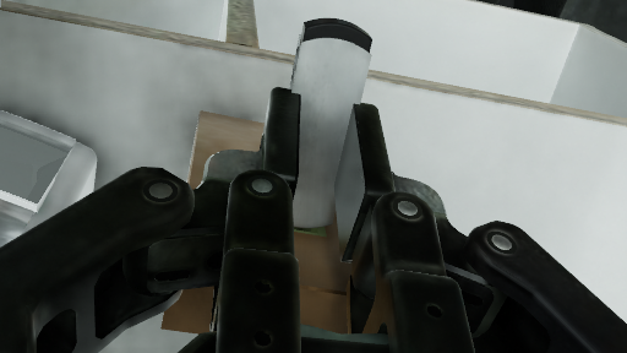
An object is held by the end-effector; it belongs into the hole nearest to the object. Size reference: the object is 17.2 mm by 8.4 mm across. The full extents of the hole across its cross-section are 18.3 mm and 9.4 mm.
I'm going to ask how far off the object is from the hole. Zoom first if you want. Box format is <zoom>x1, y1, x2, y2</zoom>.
<zoom>150, 0, 460, 310</zoom>
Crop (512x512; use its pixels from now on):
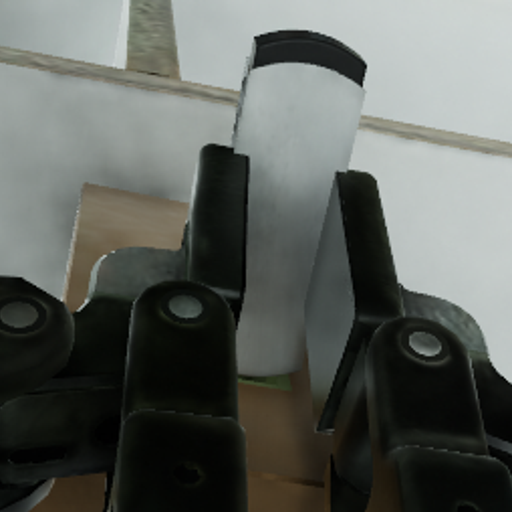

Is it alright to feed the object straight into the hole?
Not yet. Tilt the object's rear end 3° to the right, pivoting on its leading end. Shift the object 4 mm to the left and 2 mm further from the camera. Then push it straight in.

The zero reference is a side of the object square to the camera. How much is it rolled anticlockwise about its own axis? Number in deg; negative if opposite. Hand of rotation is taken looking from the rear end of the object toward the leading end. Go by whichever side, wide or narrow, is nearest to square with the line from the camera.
9

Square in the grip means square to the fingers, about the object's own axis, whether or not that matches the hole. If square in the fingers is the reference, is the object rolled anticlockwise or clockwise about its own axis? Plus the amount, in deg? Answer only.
1° anticlockwise

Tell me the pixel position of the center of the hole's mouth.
(222, 362)

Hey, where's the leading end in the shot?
(244, 371)

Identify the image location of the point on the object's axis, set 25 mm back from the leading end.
(273, 232)

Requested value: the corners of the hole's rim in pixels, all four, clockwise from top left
(168, 339), (272, 357), (278, 385), (169, 367)

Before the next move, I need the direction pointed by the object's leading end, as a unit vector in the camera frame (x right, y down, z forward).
[-0.19, 0.90, 0.39]

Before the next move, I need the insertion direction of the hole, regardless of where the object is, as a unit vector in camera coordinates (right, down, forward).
[-0.24, 0.88, 0.40]

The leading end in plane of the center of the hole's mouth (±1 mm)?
Yes

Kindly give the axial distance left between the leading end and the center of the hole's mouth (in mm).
0

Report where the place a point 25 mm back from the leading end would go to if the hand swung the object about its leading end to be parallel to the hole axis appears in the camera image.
(281, 234)

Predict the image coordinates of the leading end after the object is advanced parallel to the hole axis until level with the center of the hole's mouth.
(243, 374)

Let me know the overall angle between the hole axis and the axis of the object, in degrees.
3
